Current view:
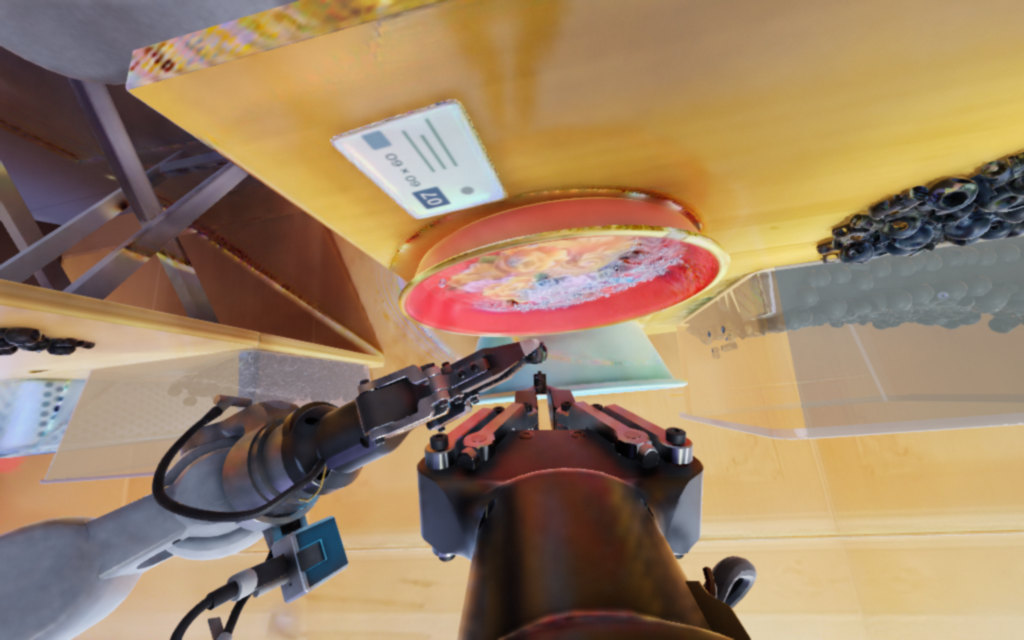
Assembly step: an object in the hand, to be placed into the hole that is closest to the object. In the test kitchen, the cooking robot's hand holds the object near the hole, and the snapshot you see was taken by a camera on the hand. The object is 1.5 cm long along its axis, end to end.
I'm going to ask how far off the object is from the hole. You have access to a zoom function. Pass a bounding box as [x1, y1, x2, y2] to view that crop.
[480, 340, 580, 440]
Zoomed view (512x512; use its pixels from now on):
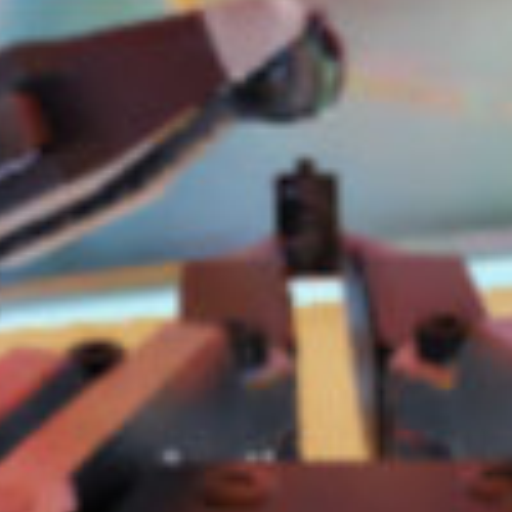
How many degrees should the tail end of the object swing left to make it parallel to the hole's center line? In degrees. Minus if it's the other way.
-3
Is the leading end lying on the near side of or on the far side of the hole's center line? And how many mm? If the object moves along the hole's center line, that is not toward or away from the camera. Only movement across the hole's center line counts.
Hard to tell from this view: somewhere between 26.0 mm to the near side and 1.0 mm to the far side. I'd look again from closer, or from another side.
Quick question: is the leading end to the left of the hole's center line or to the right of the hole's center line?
Right
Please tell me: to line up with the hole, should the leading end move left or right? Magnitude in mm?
Left, 2.0 mm
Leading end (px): (304, 159)
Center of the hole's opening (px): (284, 119)
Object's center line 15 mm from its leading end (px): (310, 278)
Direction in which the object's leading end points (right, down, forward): [-0.03, -0.96, 0.28]
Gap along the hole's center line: 6.2 mm
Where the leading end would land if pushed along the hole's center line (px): (299, 112)
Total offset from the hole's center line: 7.1 mm
